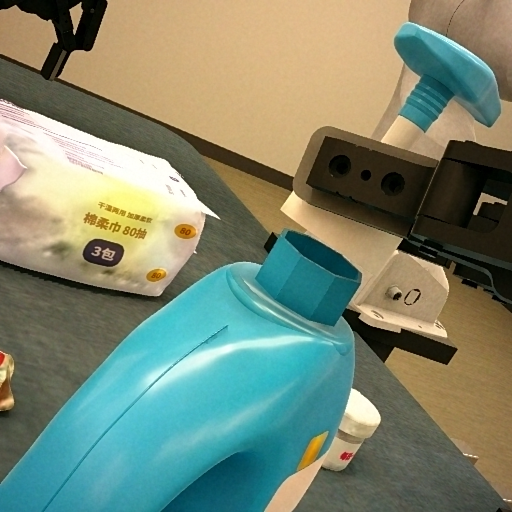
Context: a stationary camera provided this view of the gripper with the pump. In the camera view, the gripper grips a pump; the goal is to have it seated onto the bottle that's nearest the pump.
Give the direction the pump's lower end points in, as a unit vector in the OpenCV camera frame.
[-0.57, 0.82, 0.09]

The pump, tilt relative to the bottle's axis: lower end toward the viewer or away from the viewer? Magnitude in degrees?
toward, 11.0 degrees

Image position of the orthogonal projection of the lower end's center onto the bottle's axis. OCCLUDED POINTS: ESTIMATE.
(329, 243)

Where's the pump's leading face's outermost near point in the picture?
(328, 244)

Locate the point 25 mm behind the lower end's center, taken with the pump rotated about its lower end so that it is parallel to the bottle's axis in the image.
(371, 171)

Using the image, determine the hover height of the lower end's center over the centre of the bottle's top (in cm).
0.4 cm

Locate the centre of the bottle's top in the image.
(322, 255)

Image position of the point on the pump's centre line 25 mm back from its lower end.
(376, 174)

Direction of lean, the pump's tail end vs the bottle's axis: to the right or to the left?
right

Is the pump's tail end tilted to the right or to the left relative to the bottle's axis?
right

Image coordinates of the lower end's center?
(328, 242)

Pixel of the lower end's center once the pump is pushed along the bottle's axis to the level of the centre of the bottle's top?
(321, 254)
